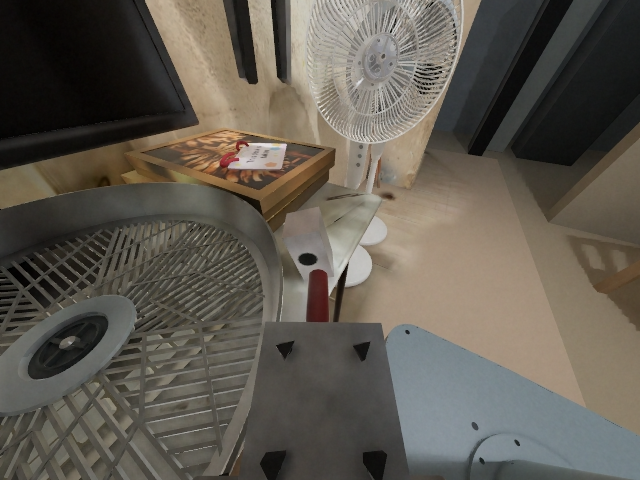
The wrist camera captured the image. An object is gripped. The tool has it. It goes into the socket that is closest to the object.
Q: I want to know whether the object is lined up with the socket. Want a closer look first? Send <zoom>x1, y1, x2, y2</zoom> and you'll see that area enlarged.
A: <zoom>270, 230, 370, 330</zoom>
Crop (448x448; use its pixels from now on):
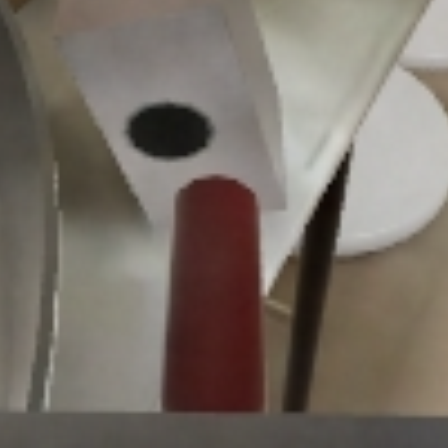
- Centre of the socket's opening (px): [169, 132]
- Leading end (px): [215, 193]
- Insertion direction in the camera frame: [-0.01, -0.68, 0.73]
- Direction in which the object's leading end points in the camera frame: [0.00, -0.62, 0.78]
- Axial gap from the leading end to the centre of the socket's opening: 19.1 mm
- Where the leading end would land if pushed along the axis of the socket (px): [215, 133]
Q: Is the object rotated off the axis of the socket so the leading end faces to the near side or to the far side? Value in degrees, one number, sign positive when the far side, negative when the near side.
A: 5
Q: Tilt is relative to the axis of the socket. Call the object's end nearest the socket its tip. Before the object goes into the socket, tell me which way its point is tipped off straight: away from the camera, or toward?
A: Away
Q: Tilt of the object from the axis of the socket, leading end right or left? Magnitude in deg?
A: Right, 1 degree
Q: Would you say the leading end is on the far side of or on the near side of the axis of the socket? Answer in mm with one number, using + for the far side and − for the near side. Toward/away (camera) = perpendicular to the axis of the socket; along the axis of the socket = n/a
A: 0.1
